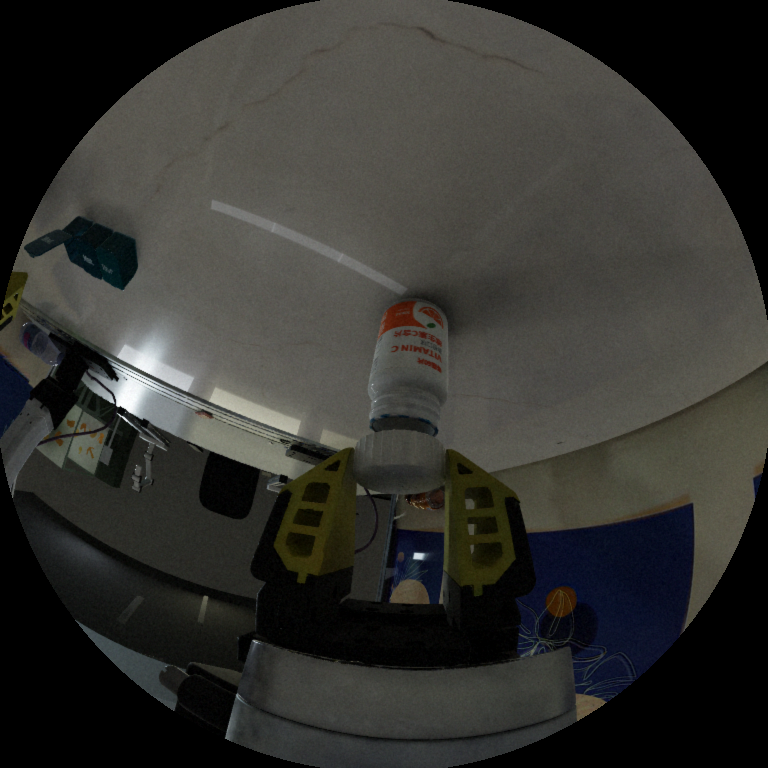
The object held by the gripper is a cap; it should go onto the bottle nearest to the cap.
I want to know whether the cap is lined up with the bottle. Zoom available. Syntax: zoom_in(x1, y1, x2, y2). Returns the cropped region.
zoom_in(330, 340, 470, 480)
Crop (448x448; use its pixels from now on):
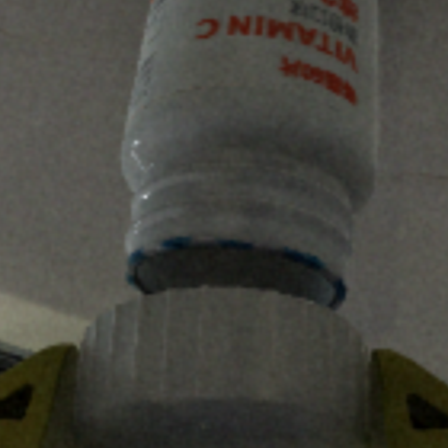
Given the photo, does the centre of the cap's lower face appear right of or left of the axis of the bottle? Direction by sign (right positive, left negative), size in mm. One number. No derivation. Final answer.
-0.4
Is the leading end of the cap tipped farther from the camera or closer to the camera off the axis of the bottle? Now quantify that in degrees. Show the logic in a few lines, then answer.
Leading end at (224, 357)
10 mm back along its center line: (221, 420)
If it were straight, that would be at (215, 423)
The difference has a component of 2.4 px closer to the camera
At about 1.49 px/mm, that's 2.4 / 1.49 = 1.6 mm
Its back end leans asin(1.6 / 10) = 9° that way, so its leading end points farther from the camera
Answer: Farther, 9°
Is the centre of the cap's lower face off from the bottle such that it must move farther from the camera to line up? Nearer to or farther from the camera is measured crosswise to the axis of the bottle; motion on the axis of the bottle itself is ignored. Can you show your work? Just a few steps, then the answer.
Leading end at (224, 357), bottle at (234, 290)
Gap along the axis ≈ 13.0 mm
Pushed straight on, it lands at (234, 276)
Its miss has a component of 14.0 px closer to the camera
Scale that way ≈ 2.36 px/mm
Offset = 14.0 / 2.36 = 5.9 mm
Answer: Yes
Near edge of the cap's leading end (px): (230, 284)
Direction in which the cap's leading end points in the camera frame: [0.06, -0.76, 0.64]
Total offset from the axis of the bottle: 5.9 mm
